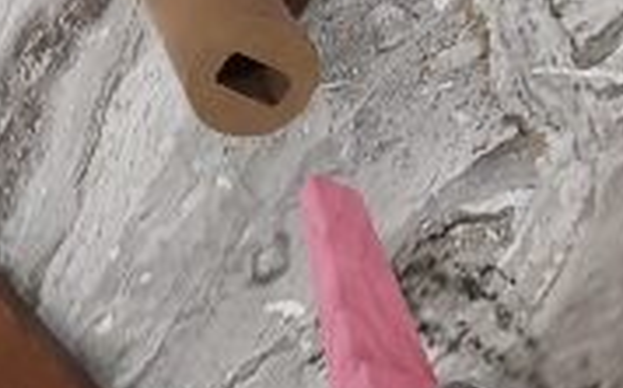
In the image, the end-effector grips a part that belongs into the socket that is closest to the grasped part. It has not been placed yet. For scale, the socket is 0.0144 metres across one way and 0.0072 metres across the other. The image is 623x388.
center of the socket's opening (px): (254, 80)
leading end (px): (329, 194)
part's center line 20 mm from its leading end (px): (348, 256)
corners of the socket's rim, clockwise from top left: (232, 49), (296, 79), (275, 109), (212, 81)
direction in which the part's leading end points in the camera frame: [-0.26, -0.43, 0.86]
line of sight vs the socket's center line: 32 degrees
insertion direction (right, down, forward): [-0.43, -0.50, 0.75]
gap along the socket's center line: 31.9 mm
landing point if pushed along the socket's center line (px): (276, 104)
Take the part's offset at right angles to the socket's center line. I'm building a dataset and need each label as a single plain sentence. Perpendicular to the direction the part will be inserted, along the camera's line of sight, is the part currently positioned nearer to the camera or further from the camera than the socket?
It is positioned further from the camera.
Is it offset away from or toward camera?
Away
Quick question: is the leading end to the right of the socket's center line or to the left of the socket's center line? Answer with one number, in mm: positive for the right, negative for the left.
1.1
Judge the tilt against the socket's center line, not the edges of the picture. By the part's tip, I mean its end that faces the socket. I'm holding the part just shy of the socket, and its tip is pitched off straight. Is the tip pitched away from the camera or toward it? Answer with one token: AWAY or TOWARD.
AWAY
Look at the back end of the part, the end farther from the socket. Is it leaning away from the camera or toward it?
Toward it
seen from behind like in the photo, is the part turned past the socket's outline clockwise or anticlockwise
anticlockwise
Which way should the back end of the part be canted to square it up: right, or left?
It should be canted right.
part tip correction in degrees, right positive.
-7
